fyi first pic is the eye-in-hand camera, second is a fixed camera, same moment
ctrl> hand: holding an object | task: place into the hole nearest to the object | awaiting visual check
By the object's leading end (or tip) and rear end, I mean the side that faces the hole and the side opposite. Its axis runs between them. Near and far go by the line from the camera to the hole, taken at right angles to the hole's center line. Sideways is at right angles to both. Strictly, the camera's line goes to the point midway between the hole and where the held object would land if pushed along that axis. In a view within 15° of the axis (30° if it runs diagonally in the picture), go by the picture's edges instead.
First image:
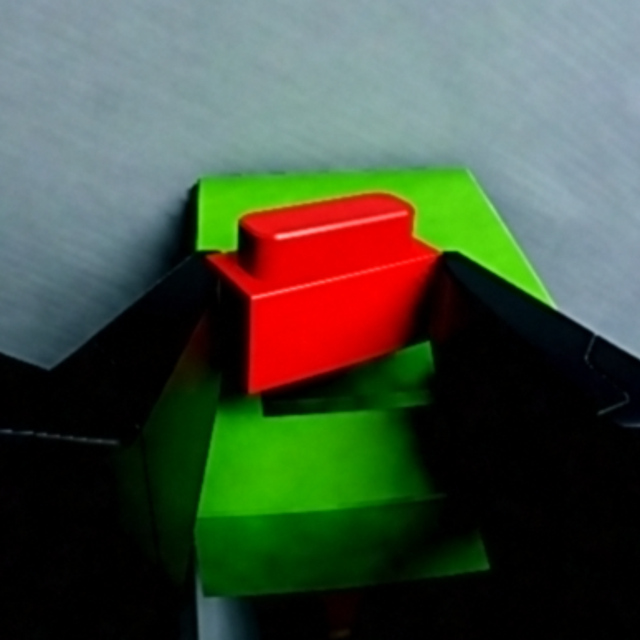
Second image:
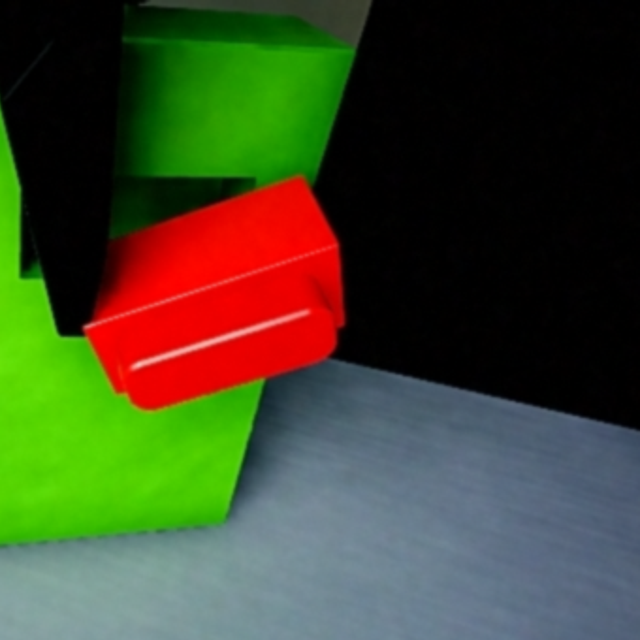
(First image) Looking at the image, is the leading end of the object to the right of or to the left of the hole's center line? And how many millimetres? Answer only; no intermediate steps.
7.6 mm left
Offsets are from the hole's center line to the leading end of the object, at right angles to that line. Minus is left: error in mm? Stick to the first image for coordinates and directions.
-7.6 mm
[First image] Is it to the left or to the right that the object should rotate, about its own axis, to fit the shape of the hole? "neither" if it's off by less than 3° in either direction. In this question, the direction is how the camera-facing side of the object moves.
Left
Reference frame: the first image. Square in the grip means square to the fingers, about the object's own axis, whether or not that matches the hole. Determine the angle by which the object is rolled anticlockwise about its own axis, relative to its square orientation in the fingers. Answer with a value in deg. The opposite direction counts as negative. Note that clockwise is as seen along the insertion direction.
28
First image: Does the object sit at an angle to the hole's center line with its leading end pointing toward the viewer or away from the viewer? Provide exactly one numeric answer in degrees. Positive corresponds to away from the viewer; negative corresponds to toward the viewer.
-10
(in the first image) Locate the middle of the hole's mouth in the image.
(367, 373)
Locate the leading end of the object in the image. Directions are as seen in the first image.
(321, 344)
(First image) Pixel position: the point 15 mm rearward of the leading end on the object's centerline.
(326, 255)
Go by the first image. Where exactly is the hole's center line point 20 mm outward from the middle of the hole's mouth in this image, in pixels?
(377, 270)
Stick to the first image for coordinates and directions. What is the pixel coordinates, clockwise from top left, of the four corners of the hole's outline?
(256, 346), (456, 333), (483, 399), (263, 417)
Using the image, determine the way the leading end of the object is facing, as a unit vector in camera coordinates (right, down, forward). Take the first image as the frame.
[-0.02, 0.94, 0.34]
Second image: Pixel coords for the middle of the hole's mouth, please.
(136, 229)
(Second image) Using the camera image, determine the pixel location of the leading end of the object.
(195, 253)
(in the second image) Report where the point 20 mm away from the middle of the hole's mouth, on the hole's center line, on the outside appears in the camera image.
(170, 300)
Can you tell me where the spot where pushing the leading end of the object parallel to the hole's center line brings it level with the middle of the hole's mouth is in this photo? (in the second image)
(184, 234)
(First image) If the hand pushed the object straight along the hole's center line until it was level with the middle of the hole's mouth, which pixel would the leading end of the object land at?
(319, 372)
